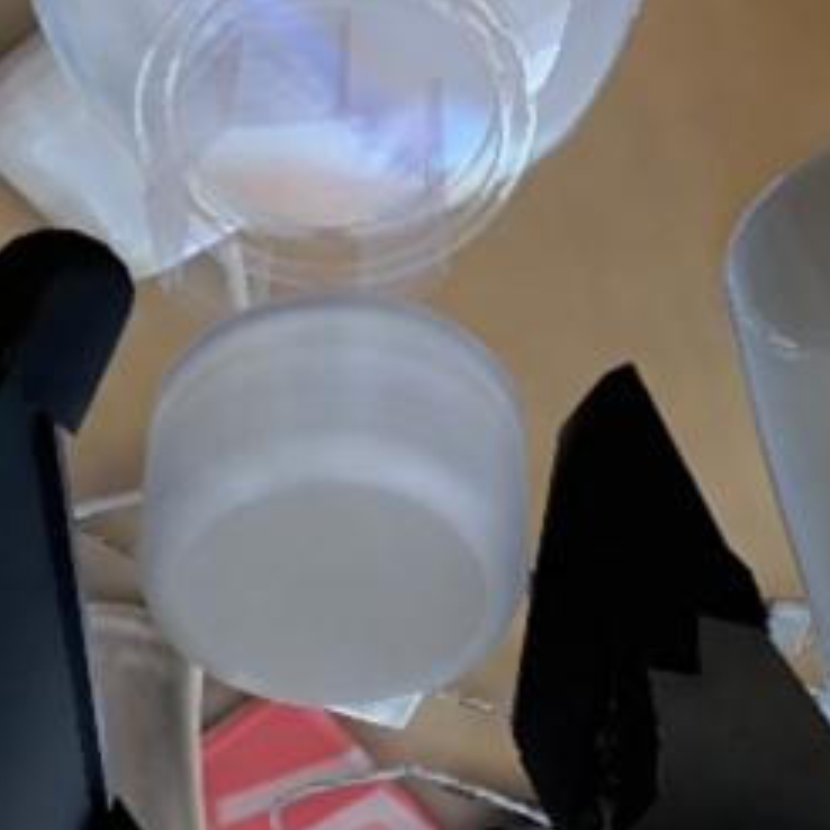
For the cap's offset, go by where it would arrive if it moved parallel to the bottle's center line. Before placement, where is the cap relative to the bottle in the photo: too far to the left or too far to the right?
It's too far to the right.
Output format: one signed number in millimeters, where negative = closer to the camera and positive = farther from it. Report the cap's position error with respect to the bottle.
14.4
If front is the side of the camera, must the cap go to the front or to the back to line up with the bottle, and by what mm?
To the front, 14.4 mm.
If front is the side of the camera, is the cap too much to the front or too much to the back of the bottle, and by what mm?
Too much to the back, 14.4 mm.
